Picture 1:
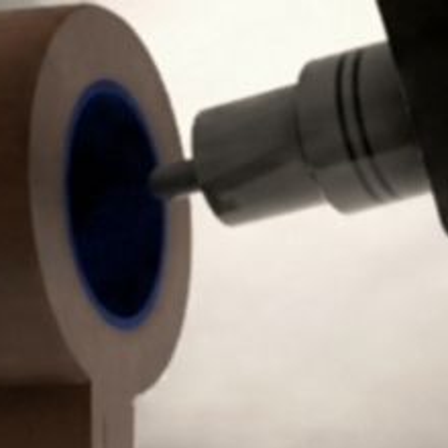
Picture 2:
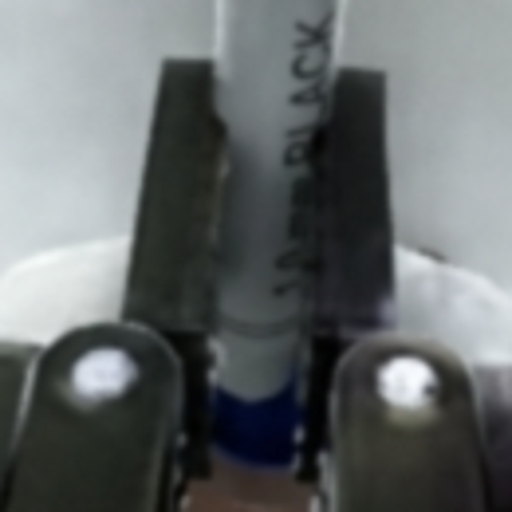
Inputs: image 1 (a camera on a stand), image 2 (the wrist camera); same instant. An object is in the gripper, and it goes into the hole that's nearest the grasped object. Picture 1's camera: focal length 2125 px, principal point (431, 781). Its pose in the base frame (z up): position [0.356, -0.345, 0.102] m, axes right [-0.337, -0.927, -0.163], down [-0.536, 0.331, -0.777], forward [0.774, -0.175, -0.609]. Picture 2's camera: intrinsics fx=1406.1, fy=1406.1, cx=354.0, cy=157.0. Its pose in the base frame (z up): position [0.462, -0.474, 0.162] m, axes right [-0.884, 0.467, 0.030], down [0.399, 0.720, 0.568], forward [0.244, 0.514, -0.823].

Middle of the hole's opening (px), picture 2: (273, 409)
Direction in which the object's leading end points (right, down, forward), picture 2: [-0.10, 0.70, 0.70]
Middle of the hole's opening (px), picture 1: (117, 206)
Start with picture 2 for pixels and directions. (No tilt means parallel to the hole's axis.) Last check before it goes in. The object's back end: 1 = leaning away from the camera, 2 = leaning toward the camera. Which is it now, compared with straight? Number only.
2
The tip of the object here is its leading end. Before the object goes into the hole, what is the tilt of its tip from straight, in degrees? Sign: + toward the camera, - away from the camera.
-11°
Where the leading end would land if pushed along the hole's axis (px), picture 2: (249, 409)
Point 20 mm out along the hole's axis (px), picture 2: (286, 284)
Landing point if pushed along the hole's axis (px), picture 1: (129, 188)
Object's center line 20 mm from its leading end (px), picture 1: (367, 128)
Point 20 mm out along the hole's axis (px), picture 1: (347, 193)
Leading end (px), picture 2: (250, 398)
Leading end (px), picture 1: (150, 187)
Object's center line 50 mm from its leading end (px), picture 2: (273, 97)
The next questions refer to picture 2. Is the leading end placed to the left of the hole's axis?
Yes
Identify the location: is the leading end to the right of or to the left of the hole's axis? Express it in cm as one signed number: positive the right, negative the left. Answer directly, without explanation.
-0.30
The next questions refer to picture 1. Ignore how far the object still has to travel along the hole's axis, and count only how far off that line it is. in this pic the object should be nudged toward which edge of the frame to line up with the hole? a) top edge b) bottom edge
b
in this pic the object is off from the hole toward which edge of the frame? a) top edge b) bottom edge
a
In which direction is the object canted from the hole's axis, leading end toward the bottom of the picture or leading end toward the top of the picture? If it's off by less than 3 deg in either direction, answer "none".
Down
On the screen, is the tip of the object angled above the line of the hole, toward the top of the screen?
No
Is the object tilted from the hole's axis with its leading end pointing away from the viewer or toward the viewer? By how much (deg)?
Away, 3 deg
